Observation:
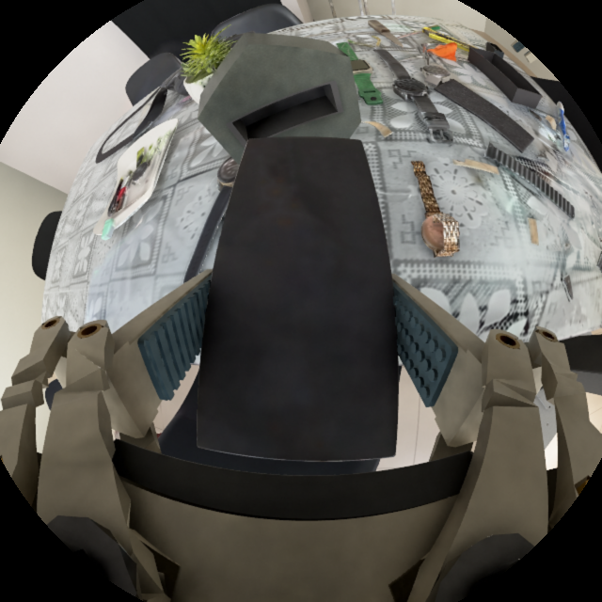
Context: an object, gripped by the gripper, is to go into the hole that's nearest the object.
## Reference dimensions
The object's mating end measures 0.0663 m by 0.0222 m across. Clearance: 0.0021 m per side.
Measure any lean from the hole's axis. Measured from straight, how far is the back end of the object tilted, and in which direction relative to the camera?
11°, toward the camera
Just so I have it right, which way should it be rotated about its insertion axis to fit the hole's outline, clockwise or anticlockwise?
Anticlockwise
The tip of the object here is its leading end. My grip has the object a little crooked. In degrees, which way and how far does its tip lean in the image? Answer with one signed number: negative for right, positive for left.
-13°
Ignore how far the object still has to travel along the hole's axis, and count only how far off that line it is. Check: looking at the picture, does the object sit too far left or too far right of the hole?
Too far right
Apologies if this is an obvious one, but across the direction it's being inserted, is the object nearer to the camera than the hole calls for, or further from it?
further
